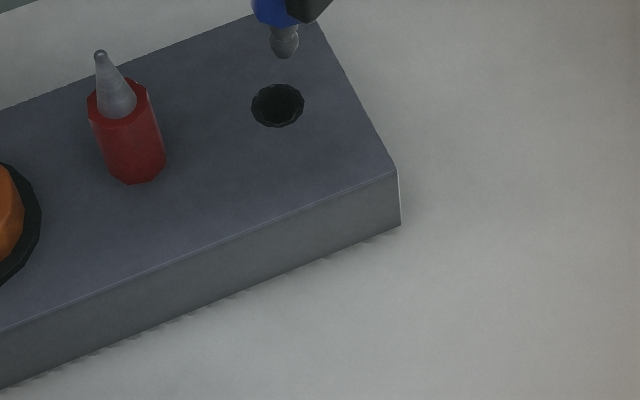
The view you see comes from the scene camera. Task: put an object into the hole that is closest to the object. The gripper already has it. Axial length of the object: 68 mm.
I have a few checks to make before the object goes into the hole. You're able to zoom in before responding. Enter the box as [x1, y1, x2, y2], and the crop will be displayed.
[200, 0, 380, 180]
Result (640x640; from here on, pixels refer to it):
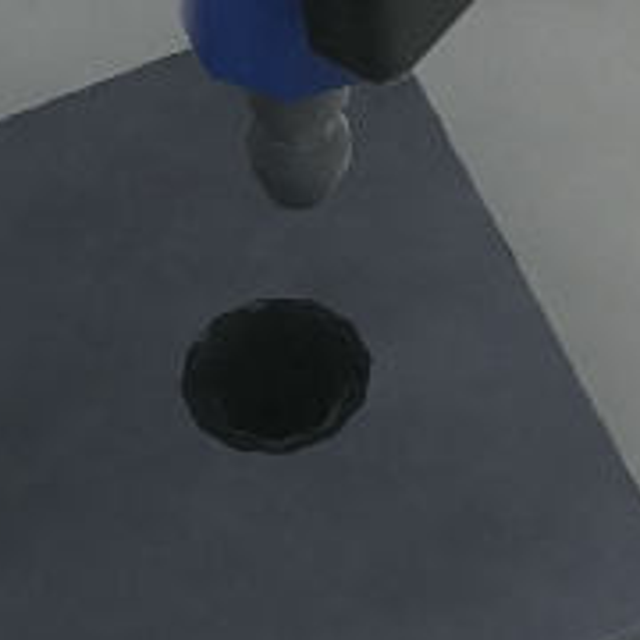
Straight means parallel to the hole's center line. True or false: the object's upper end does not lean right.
false
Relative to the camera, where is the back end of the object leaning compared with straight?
Away from the camera
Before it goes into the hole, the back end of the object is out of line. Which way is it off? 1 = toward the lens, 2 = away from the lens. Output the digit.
2
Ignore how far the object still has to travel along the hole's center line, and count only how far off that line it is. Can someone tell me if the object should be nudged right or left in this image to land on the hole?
It should be nudged left.
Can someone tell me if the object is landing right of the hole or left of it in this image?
It's landing right of it.
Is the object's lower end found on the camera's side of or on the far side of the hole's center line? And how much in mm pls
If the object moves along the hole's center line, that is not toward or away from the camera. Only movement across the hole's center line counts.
4 mm to the far side
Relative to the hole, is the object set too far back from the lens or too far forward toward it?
Too far back from the lens, 4 mm.
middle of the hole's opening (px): (275, 375)
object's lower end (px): (298, 190)
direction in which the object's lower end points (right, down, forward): [0.00, 0.62, 0.79]
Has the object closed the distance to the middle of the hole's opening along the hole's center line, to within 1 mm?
no
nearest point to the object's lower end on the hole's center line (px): (249, 240)
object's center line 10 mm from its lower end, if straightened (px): (284, 109)
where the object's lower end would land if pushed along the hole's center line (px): (323, 326)
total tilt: 8°
